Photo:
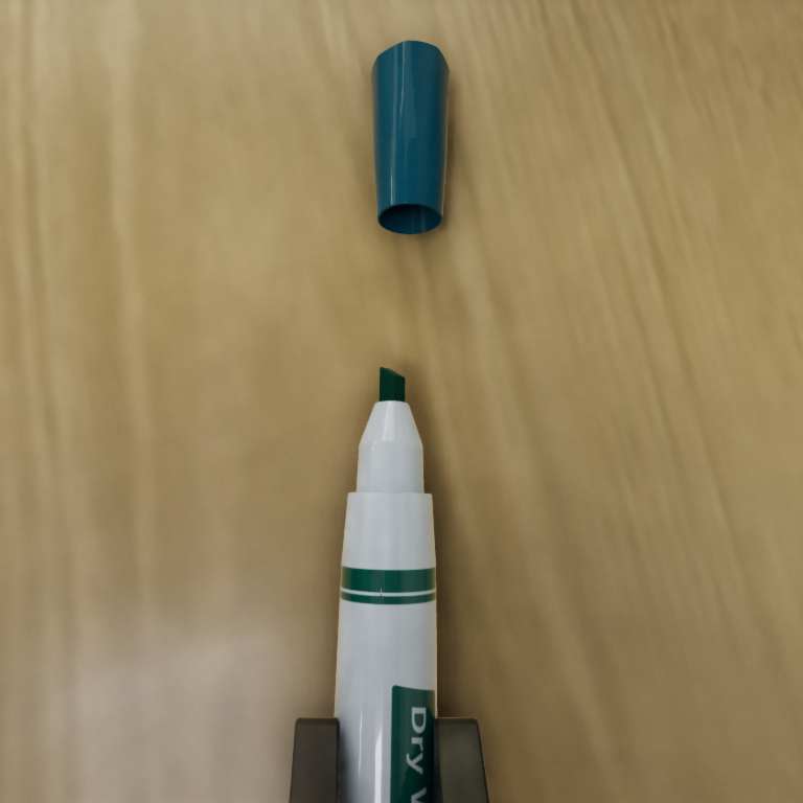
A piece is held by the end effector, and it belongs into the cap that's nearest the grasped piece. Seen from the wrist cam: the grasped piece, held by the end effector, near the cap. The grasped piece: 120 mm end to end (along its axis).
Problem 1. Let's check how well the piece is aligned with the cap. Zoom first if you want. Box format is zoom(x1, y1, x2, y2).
zoom(170, 130, 630, 590)
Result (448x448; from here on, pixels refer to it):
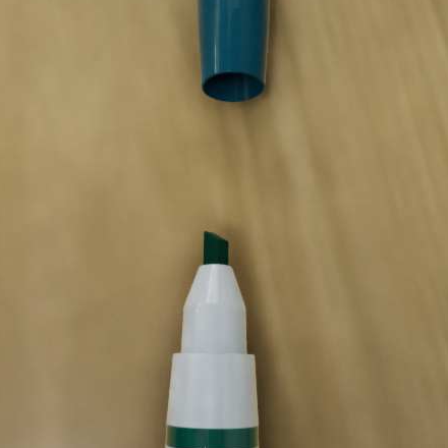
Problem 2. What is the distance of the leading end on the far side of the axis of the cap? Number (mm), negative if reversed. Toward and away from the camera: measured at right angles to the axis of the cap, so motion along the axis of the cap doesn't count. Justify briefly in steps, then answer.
Leading end at [213, 230], cap at [233, 87]
Gap along the axis ≈ 32.7 mm
Pushed straight in, it lands at [214, 79]
Its miss has a component of 8.2 px nearer to the camera
Scale that way ≈ 2.3 px/mm
Offset = 8.2 / 2.3 = 3.6 mm
Answer: -3.6
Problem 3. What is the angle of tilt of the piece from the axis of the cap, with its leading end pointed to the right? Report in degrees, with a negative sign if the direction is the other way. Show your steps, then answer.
Leading end at [213, 230]
30 mm back along its center line: [210, 383]
If it were straight, that would be at [212, 383]
The difference has a component of 2.0 px to the left
At about 5.23 px/mm, that's 2.0 / 5.23 = 0.4 mm
Its tail end leans asin(0.4 / 30) = 1° that way, so its leading end points to the right
Answer: 1
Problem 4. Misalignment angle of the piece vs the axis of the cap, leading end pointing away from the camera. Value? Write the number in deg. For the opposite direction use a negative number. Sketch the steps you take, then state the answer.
If it were straight, the piece would be seen about 77° from end-on
It's seen about 76° from end-on
Its tail end leans 77 - 76 = 1° nearer to the camera, so its leading end points further from the camera
Answer: 1
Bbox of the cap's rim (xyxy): [203, 72, 263, 101]
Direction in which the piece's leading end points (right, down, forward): [0.02, -0.98, 0.19]
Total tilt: 1°
